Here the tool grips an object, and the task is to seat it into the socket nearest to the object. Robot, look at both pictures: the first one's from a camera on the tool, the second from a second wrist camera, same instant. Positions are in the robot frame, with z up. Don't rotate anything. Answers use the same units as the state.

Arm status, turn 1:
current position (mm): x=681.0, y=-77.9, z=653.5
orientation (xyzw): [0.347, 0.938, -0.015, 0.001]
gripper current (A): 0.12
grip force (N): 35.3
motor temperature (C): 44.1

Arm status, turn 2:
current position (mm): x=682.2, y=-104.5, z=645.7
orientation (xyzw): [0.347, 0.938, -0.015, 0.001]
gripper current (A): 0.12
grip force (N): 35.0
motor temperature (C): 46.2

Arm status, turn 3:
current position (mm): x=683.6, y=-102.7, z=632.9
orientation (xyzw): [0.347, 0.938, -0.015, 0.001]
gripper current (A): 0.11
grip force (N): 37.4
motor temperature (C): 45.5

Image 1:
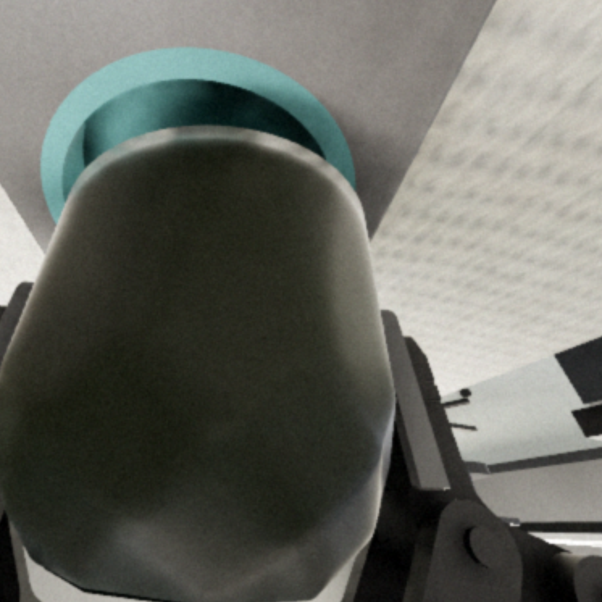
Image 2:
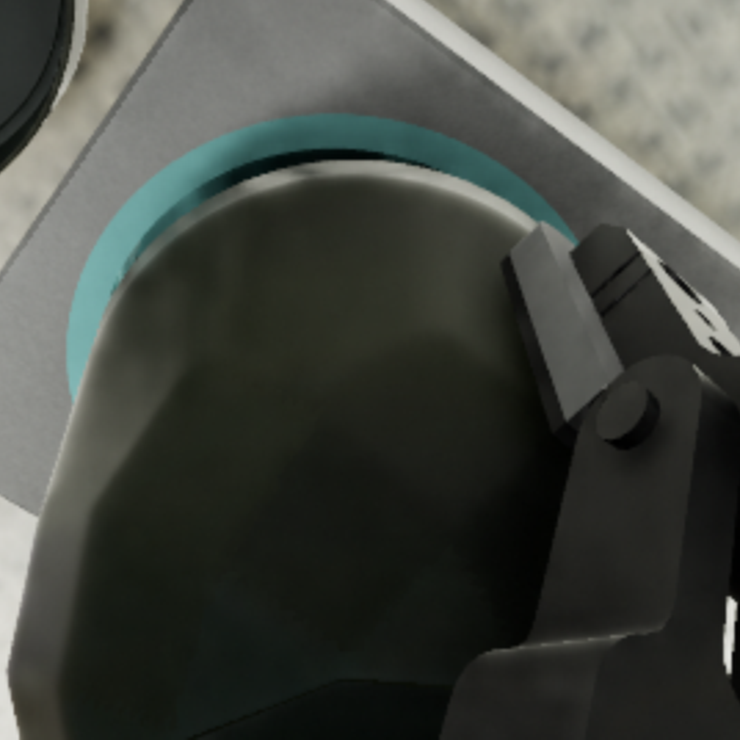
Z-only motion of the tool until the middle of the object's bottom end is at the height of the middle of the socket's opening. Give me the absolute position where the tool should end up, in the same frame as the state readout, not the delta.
x=683.6, y=-102.7, z=619.0
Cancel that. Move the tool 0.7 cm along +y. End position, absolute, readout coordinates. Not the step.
x=683.6, y=-95.7, z=632.9
